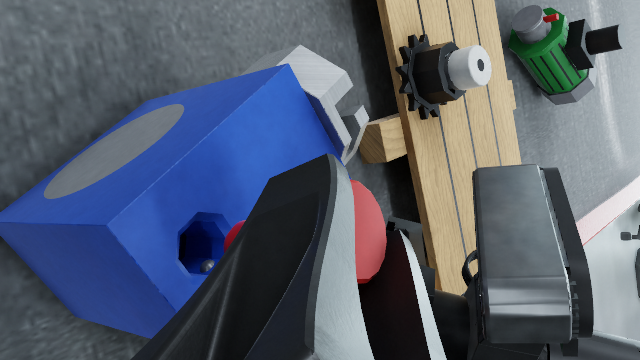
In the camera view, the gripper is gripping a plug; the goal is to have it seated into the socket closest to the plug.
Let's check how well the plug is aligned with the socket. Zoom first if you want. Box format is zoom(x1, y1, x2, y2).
zoom(70, 30, 400, 360)
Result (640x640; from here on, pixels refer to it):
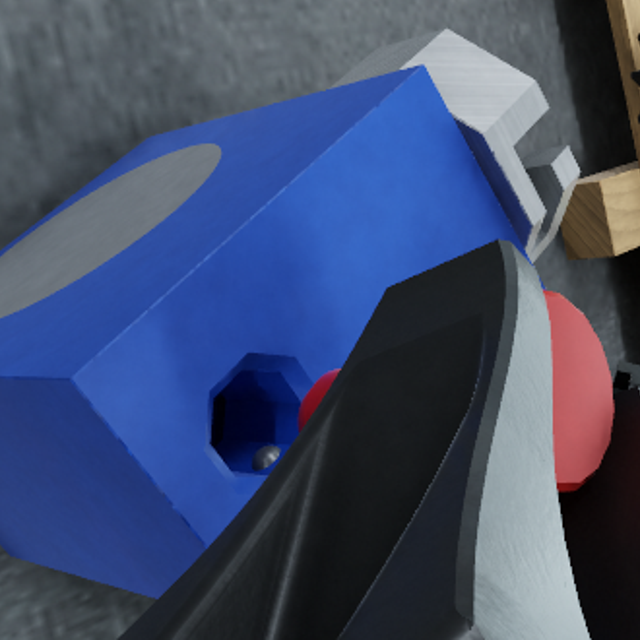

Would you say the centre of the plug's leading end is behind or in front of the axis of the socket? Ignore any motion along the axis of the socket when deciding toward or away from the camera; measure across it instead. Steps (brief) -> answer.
Leading end at [327, 424], socket at [266, 423]
Gap along the axis ≈ 12.6 mm
Pushed straight in, it lands at [278, 421]
Its miss has a component of 11.6 px away from the viewer
Scale that way ≈ 5.2 px/mm
Offset = 11.6 / 5.2 = 2.2 mm
Answer: Behind

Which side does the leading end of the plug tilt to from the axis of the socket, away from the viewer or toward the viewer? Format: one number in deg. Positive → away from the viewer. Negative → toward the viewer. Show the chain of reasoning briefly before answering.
Leading end at [327, 424]
30 mm back along its center line: [478, 401]
If it were straight, that would be at [465, 432]
The difference has a component of 12.9 px away from the viewer
At about 5.21 px/mm, that's 12.9 / 5.21 = 2.5 mm
Its rear end leans asin(2.5 / 30) = 5° that way, so its leading end points toward the viewer
Answer: -5

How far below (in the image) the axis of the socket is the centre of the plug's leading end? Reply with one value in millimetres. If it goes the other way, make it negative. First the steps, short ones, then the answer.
Leading end at [327, 424], socket at [266, 423]
Gap along the axis ≈ 12.6 mm
Pushed straight in, it lands at [278, 421]
Its miss has a component of 2.3 px toward the top of the picture
Scale that way ≈ 6.31 px/mm
Offset = 2.3 / 6.31 = 0.4 mm
Answer: -0.4

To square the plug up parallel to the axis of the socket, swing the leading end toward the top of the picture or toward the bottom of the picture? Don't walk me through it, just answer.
Up

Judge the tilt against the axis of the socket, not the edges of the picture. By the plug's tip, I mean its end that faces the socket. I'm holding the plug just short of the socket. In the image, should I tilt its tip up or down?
Up
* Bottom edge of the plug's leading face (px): [328, 469]
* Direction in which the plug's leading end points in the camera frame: [-0.77, 0.18, 0.61]
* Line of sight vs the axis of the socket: 35 degrees
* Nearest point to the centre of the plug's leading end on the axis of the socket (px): [315, 426]
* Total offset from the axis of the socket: 2.3 mm
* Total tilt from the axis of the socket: 10 degrees
